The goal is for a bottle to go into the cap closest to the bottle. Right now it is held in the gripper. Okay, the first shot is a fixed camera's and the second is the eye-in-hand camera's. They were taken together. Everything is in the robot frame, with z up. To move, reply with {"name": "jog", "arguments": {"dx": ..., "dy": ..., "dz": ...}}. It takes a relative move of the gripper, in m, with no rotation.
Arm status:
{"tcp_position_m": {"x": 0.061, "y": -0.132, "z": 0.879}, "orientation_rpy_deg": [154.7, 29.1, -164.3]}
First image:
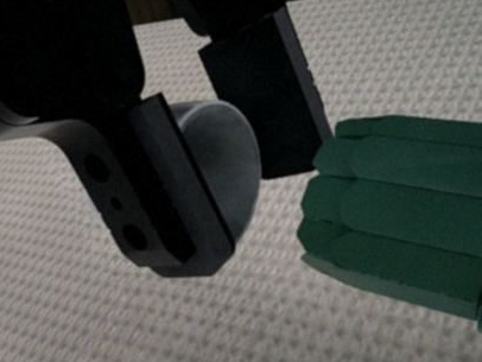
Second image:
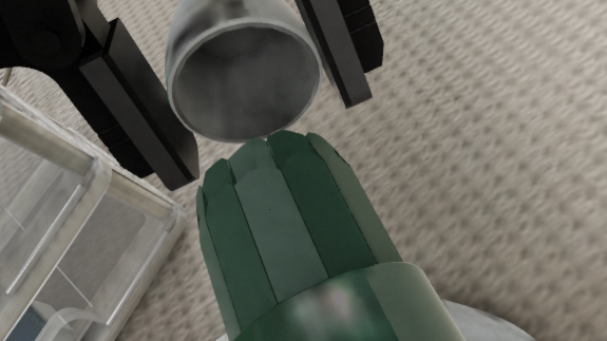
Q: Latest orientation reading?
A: [154.7, 29.1, -164.3]
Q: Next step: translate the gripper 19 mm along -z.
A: {"name": "jog", "arguments": {"dx": 0.000, "dy": 0.000, "dz": -0.019}}
